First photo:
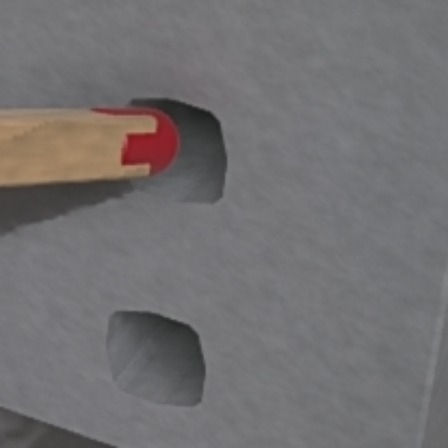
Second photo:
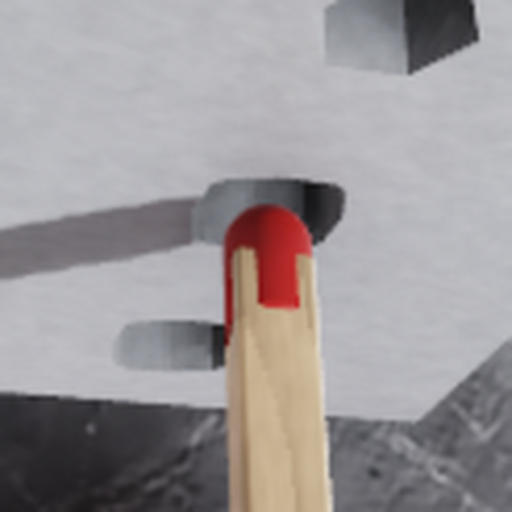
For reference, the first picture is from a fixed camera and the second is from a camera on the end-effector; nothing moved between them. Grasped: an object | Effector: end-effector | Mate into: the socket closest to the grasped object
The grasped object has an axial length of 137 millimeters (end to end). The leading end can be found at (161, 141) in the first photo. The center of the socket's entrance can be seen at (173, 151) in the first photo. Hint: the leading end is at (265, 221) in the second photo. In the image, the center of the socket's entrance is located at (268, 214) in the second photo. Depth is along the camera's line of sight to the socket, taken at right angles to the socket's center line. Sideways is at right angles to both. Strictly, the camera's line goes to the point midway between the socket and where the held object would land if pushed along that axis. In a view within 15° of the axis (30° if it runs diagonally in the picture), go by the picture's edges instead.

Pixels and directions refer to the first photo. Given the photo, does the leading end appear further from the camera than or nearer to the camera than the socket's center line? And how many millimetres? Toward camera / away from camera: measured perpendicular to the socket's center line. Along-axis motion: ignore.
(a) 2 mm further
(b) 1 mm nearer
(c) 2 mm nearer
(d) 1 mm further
b
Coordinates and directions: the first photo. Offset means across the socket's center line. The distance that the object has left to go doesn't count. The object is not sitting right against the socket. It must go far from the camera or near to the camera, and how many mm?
Far from the camera, by 1 mm.
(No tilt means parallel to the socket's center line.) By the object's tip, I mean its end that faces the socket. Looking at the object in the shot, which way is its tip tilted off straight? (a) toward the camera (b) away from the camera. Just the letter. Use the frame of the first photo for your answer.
b
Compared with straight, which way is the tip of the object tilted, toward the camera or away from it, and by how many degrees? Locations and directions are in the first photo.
Away from the camera, 16°
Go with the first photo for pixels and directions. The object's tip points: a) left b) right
b
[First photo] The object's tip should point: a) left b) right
a
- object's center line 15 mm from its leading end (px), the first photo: (89, 144)
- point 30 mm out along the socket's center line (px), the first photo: (47, 291)
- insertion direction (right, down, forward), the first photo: [0.48, -0.52, 0.70]
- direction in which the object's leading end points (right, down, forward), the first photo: [0.56, -0.10, 0.82]
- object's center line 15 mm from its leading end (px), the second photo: (272, 352)
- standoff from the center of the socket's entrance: 2 mm
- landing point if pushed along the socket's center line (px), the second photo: (264, 203)
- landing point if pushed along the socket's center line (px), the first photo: (167, 135)
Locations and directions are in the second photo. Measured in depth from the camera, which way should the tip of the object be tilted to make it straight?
Toward the camera
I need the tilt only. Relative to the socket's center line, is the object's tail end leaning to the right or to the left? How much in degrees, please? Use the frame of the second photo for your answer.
0 degrees
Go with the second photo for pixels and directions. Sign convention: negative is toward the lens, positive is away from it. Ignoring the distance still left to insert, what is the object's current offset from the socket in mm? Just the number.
-2
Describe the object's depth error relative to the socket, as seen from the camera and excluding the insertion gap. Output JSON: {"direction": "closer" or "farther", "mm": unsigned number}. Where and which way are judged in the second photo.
{"direction": "closer", "mm": 2}
